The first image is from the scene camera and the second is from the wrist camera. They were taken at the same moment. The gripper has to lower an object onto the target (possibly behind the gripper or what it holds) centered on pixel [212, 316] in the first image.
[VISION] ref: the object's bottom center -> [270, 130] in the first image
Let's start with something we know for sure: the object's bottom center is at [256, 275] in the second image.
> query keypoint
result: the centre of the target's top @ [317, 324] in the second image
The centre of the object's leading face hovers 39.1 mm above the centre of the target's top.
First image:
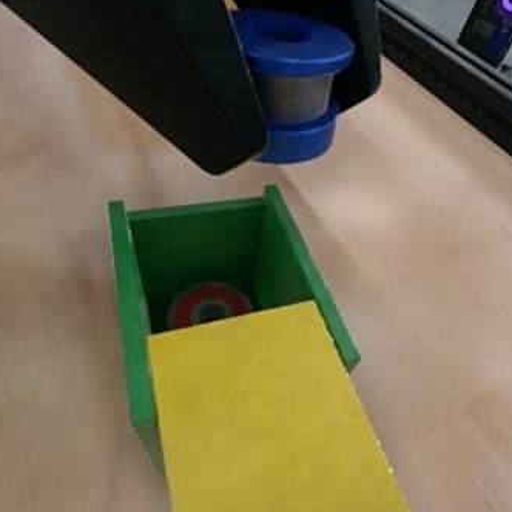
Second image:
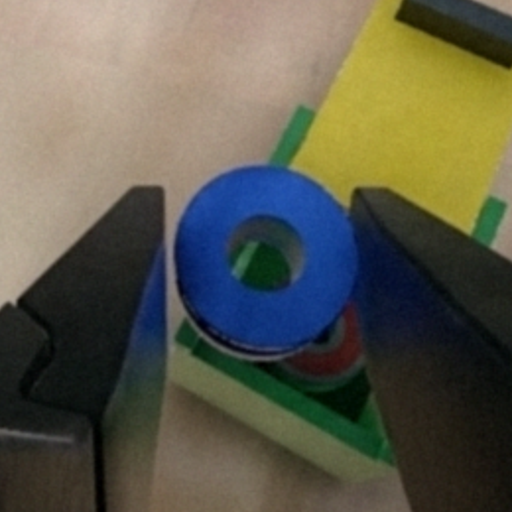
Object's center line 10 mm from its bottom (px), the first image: [277, 63]
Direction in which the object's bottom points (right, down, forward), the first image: [-0.12, 0.68, 0.73]
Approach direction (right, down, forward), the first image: [-0.16, 0.61, 0.77]
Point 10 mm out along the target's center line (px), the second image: [327, 311]
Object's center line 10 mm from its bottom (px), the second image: [262, 259]
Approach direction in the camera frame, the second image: [0.03, 0.46, 0.89]
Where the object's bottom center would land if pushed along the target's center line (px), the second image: [232, 338]
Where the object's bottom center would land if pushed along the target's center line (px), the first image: [249, 276]
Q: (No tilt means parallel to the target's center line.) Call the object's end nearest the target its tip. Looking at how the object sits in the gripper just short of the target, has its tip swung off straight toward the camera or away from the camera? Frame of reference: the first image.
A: Its tip has swung 4° toward the camera.
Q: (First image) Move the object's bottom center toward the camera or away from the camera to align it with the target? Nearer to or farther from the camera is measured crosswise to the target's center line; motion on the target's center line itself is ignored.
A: Toward
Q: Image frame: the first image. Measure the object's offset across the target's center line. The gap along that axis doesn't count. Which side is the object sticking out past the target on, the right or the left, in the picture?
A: right
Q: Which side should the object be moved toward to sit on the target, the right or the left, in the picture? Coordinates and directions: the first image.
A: left
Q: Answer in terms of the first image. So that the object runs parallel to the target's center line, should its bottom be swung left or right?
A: Left
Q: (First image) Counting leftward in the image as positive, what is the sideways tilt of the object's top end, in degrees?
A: 2°
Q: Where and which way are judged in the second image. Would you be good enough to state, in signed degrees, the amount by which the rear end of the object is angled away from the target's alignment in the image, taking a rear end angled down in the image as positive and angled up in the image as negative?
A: +5°
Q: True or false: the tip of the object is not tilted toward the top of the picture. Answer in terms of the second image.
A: False
